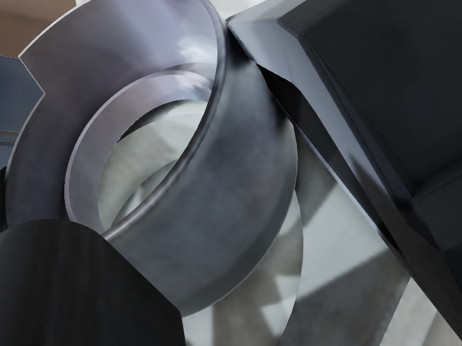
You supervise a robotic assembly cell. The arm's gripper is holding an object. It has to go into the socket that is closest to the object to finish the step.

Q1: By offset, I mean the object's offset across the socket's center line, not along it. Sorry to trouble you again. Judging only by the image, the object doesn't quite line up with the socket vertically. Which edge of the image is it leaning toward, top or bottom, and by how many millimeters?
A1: Top, 15.3 mm
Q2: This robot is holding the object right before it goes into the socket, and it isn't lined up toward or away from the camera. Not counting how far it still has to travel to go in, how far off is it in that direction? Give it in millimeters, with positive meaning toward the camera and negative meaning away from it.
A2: -6.6 mm
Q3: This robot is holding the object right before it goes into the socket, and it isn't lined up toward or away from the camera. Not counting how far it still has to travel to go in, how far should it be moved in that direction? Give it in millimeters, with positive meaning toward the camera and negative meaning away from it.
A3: +6.6 mm
